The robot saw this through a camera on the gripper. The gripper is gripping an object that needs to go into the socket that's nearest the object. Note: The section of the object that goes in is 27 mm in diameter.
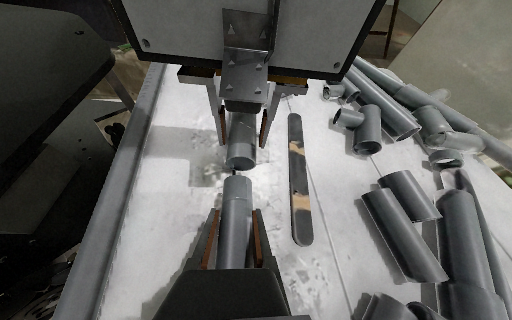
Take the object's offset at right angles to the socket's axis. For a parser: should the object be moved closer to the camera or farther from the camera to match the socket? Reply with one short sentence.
It should be moved farther from the camera.

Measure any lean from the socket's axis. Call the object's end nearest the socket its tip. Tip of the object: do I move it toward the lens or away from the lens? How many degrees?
Toward the lens, 9°
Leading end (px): (237, 182)
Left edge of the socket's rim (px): (226, 162)
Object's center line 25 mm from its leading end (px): (236, 208)
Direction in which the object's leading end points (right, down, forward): [-0.03, -0.77, 0.64]
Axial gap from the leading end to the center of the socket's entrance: 23.8 mm
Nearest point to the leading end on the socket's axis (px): (239, 184)
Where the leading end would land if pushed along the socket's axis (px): (239, 161)
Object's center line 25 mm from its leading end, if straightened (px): (236, 209)
